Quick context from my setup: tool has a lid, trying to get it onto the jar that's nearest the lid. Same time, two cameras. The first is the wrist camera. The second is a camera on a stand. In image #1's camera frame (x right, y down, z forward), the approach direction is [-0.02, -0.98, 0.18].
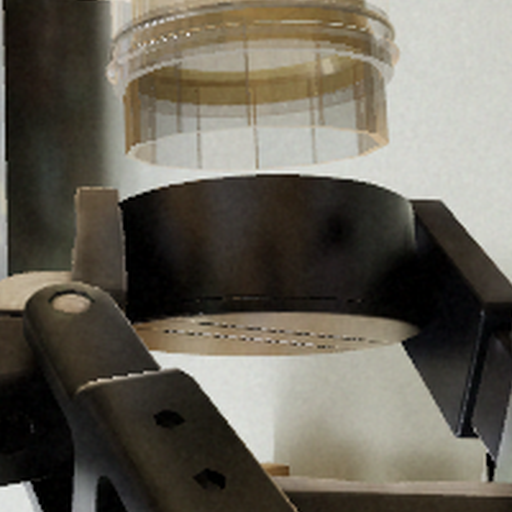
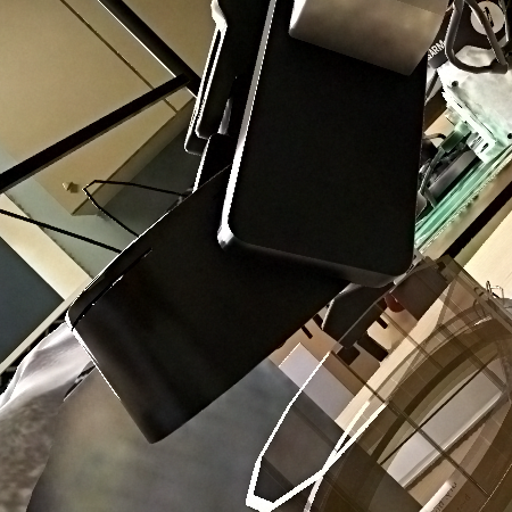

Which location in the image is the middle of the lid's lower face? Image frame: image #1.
(255, 218)
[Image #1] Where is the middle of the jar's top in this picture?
(254, 151)
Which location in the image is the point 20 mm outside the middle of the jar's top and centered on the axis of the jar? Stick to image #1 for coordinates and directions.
(259, 270)
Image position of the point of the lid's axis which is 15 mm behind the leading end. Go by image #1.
(259, 308)
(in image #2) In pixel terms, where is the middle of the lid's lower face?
(297, 313)
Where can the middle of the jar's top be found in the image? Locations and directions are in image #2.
(353, 369)
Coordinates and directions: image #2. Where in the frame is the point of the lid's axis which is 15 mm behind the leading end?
(234, 232)
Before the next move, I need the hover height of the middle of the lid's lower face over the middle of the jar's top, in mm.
11 mm
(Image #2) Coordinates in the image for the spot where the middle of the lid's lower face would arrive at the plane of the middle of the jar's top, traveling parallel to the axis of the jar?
(353, 367)
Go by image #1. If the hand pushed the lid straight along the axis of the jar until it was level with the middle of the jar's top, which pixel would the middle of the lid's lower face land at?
(251, 151)
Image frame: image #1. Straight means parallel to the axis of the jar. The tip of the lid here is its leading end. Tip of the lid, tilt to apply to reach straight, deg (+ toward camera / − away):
9°
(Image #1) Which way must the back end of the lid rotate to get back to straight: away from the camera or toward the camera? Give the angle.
Away from the camera, 9°
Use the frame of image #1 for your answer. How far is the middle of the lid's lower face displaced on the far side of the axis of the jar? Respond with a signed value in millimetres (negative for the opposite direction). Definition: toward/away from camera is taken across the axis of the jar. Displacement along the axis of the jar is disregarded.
0
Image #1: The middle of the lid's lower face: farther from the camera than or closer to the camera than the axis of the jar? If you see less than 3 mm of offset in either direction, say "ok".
ok
